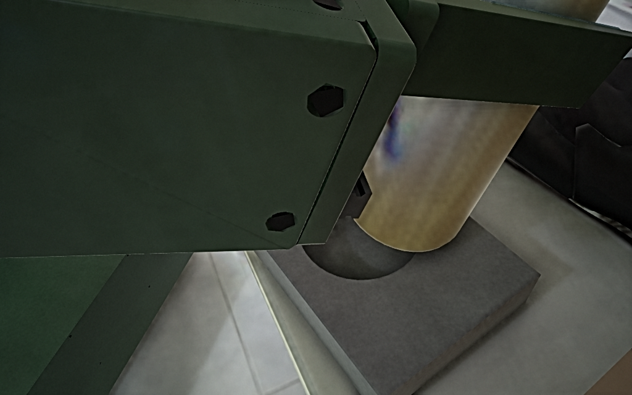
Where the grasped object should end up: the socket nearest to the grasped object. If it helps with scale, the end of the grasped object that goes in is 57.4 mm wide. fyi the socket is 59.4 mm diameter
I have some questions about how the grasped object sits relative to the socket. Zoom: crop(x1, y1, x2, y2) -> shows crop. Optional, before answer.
crop(250, 60, 560, 370)
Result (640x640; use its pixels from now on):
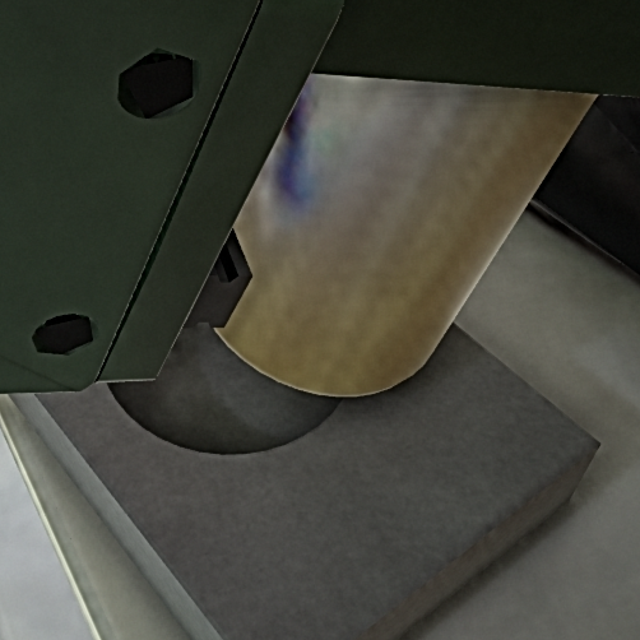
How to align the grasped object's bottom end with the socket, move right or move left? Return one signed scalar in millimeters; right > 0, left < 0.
-19.2
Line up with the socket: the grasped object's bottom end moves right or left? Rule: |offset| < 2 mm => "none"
Left
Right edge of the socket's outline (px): (357, 350)
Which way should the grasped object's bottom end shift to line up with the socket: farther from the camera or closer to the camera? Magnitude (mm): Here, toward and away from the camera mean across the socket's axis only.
Closer, 8.0 mm
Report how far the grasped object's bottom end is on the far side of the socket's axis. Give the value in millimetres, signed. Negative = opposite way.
8.0
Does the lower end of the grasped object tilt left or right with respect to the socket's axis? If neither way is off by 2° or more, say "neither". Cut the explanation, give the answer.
Left
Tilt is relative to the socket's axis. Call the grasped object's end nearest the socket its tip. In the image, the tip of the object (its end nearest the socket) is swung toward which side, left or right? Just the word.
left
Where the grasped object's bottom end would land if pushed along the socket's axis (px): (310, 320)
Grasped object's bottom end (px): (312, 298)
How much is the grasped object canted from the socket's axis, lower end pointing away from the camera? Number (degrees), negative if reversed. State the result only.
-2
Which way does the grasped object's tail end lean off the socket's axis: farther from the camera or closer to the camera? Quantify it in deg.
Farther, 2°
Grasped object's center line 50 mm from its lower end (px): (395, 132)
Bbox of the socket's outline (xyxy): [100, 248, 356, 454]
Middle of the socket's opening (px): (226, 343)
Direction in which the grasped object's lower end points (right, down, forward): [-0.18, 0.64, 0.74]
